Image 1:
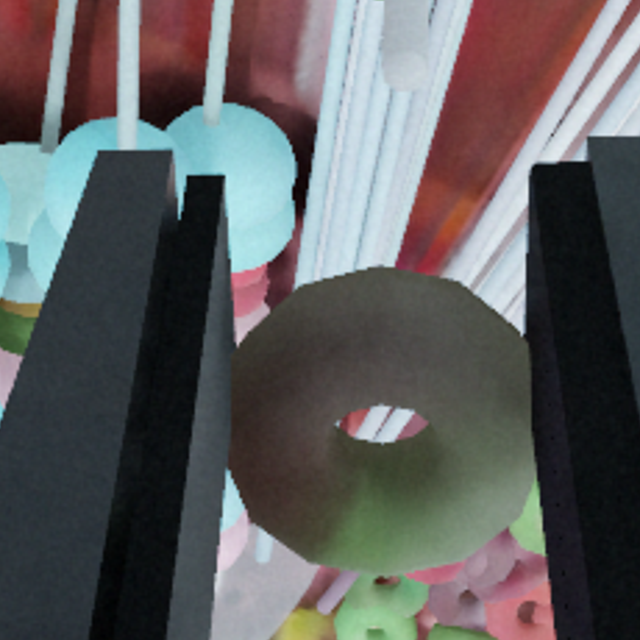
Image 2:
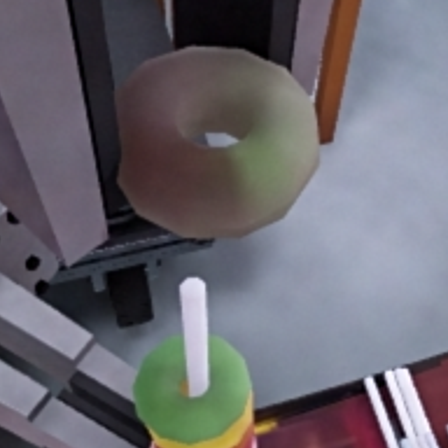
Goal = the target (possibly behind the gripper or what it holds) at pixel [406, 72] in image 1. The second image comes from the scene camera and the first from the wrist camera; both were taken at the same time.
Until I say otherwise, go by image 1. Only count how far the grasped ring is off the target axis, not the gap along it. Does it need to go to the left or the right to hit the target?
right
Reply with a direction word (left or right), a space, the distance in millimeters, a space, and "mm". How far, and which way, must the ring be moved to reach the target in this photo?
right 2 mm
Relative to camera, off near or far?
Far
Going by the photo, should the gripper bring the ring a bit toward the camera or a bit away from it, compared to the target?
A bit toward the camera, 5 mm.
